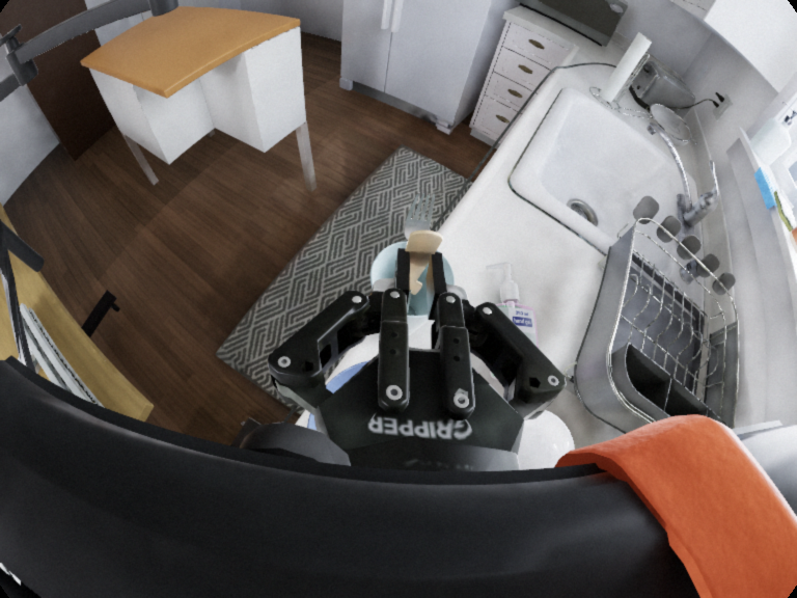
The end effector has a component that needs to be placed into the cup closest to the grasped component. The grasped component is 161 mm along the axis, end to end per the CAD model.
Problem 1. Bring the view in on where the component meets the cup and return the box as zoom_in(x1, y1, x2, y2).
zoom_in(310, 210, 530, 430)
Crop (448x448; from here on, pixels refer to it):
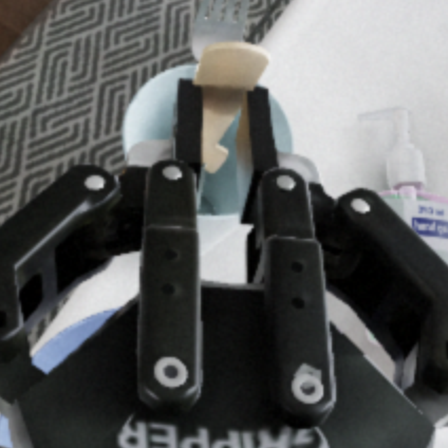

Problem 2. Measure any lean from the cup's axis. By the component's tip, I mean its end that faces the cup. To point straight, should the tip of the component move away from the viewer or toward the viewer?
toward

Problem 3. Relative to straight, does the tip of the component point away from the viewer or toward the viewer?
away

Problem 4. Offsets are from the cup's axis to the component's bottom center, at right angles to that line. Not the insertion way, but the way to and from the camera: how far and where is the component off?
28.1 mm too close to the camera

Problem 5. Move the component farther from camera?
Yes

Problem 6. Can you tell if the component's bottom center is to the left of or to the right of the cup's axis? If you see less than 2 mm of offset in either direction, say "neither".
Left
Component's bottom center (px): (186, 168)
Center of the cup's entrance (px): (210, 136)
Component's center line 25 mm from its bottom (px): (191, 157)
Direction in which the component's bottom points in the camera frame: [-0.07, 0.17, 0.98]
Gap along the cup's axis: 13.9 mm
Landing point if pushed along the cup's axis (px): (182, 180)
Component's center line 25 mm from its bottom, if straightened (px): (194, 145)
